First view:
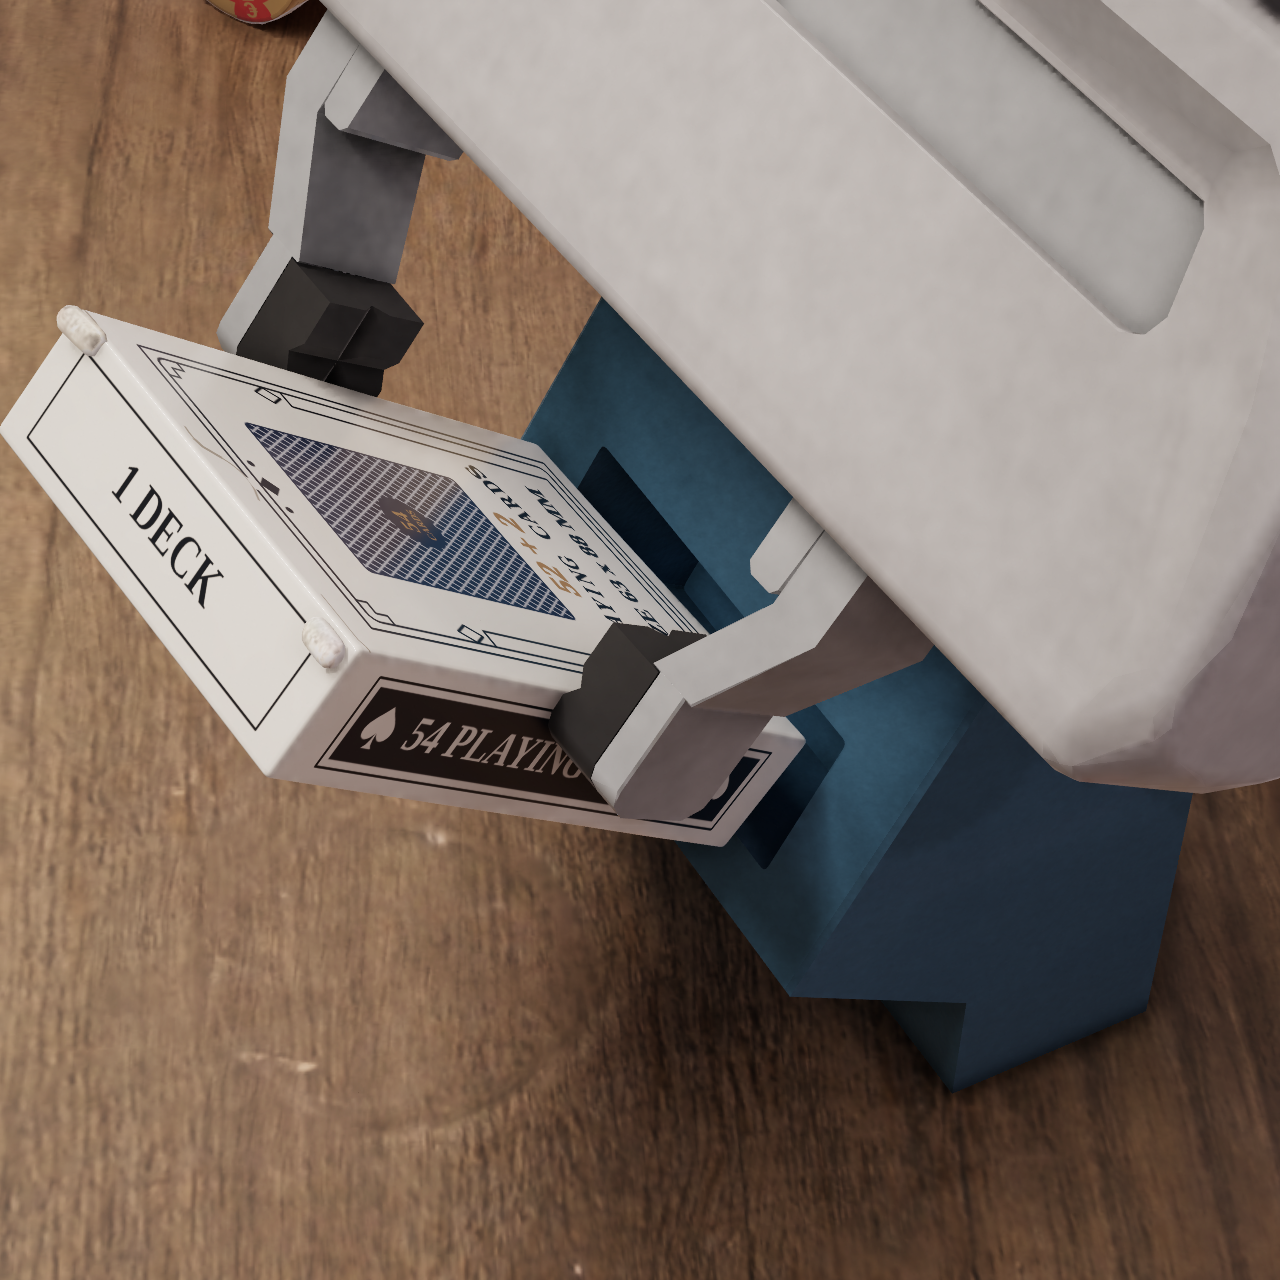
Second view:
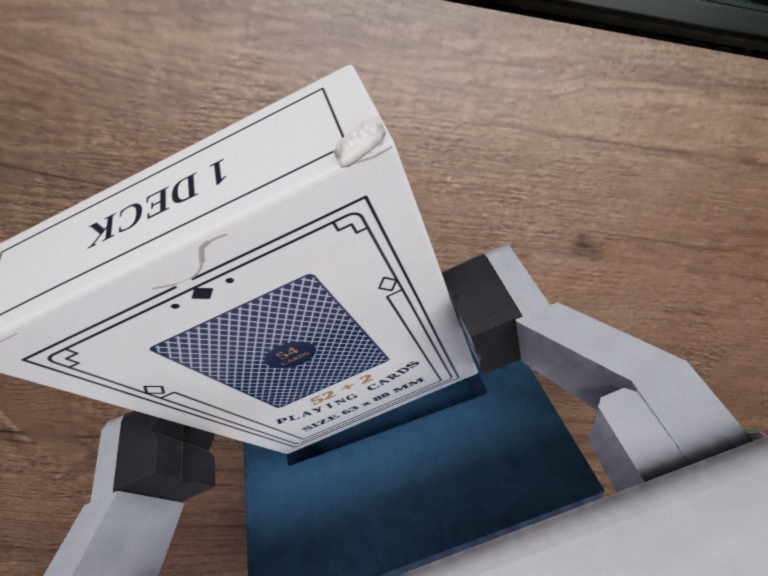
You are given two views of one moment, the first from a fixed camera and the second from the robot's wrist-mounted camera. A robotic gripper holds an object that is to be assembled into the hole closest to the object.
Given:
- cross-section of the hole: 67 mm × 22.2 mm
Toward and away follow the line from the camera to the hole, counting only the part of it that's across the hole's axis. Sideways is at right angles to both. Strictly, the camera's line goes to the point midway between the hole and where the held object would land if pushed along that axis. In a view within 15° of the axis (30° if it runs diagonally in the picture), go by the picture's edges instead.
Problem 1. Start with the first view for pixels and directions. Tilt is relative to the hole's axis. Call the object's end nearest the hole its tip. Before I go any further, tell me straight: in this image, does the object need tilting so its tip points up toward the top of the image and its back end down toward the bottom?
Yes
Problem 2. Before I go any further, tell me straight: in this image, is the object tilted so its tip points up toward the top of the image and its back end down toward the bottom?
No
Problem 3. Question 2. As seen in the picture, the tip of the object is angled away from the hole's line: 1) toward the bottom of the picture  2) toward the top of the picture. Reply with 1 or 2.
1
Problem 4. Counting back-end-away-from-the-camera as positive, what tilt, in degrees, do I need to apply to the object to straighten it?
11 degrees
